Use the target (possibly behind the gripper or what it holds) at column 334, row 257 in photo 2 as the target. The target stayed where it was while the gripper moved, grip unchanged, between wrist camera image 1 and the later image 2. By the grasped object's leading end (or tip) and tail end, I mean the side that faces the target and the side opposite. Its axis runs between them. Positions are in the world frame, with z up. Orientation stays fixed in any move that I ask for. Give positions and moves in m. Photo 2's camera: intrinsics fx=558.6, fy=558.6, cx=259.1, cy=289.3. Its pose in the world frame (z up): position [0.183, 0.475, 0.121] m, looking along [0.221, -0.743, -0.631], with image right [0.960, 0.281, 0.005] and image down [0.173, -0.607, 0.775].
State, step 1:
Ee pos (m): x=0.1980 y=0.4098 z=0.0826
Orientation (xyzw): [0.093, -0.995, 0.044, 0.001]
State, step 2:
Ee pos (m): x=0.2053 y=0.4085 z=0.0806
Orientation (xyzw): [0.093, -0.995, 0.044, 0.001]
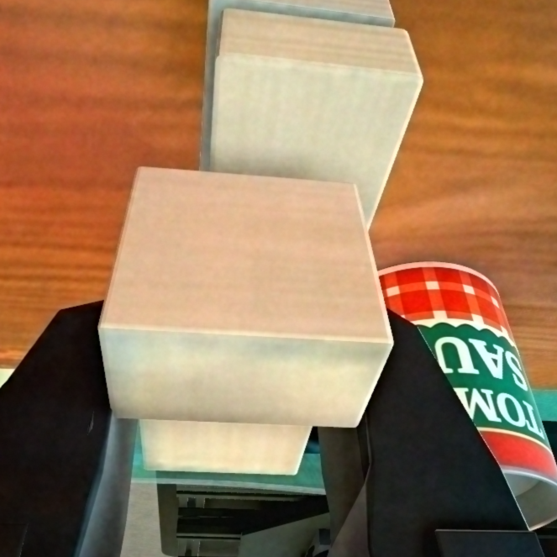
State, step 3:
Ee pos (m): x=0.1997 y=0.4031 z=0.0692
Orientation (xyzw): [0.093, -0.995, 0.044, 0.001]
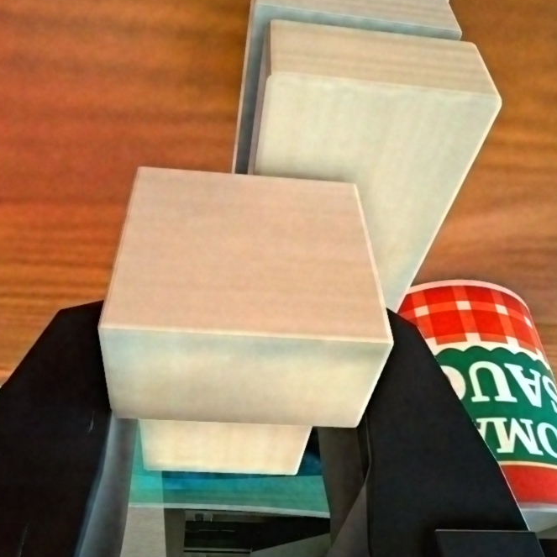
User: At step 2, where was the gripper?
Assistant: x=0.2053 y=0.4085 z=0.0806
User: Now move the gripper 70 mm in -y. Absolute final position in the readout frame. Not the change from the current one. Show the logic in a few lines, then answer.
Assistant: Now at x=0.1997 y=0.4031 z=0.0692
Move by x=0.0000 y=-0.0700 z=0.0000
x: 0.1997 + 0.0000 = 0.1997
y: 0.4031 - 0.0700 = 0.3331
z: 0.0692 + 0.0000 = 0.0692
Final answer: x=0.1997 y=0.3331 z=0.0692
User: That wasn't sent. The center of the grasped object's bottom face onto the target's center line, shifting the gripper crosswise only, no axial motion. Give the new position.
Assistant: x=0.2129 y=0.4177 z=0.0692
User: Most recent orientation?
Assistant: [0.093, -0.995, 0.044, 0.001]
